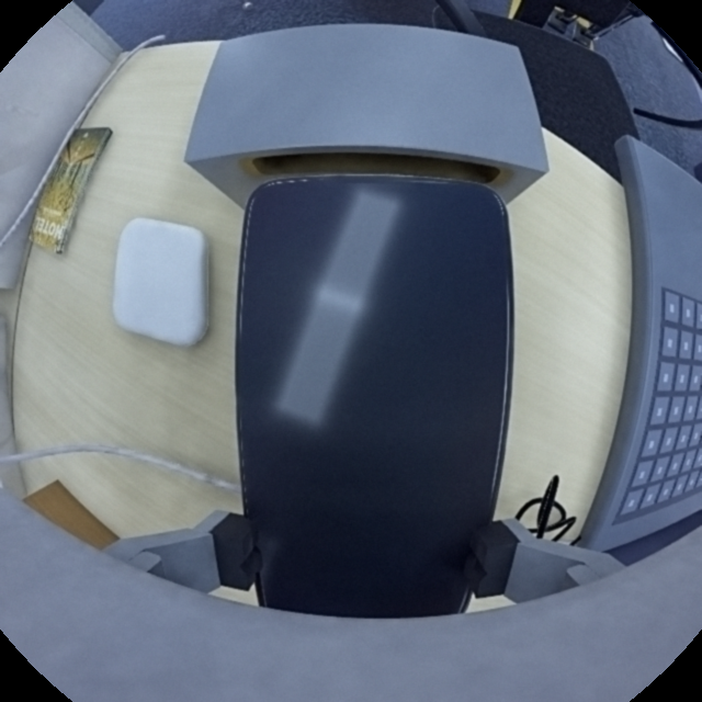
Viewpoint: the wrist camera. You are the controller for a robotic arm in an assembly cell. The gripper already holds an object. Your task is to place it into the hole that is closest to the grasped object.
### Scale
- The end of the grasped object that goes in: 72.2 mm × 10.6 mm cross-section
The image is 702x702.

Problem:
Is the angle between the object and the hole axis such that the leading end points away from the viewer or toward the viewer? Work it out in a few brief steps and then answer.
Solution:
If it were straight, the object would be seen about 64° from end-on
It's seen about 60° from end-on
Its rear end leans 64 - 60 = 4° toward the viewer, so its leading end points away from the viewer
Final answer: Away
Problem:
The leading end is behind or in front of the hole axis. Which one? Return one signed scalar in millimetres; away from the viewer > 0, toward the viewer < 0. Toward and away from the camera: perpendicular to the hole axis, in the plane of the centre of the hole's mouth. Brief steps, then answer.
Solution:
Leading end at [376, 180], hole at [376, 163]
Gap along the axis ≈ 7.5 mm
Pushed straight in, it lands at [377, 157]
Its miss has a component of 5.8 px toward the viewer
Scale that way ≈ 1.61 px/mm
Offset = 5.8 / 1.61 = 3.6 mm
Final answer: -3.6
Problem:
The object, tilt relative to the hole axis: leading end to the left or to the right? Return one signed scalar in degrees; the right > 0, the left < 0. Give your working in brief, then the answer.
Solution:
Leading end at [376, 180]
50 mm back along its center line: [375, 363]
If it were straight, that would be at [370, 361]
The difference has a component of 5.3 px to the right
At about 3.91 px/mm, that's 5.3 / 3.91 = 1.4 mm
Its rear end leans asin(1.4 / 50) = 2° that way, so its leading end points to the left
Final answer: -2
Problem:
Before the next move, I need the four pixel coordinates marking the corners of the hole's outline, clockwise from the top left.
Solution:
[248, 158], [504, 168], [489, 184], [261, 175]
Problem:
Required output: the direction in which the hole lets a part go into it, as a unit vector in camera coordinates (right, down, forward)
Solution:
[0.04, -0.99, -0.10]
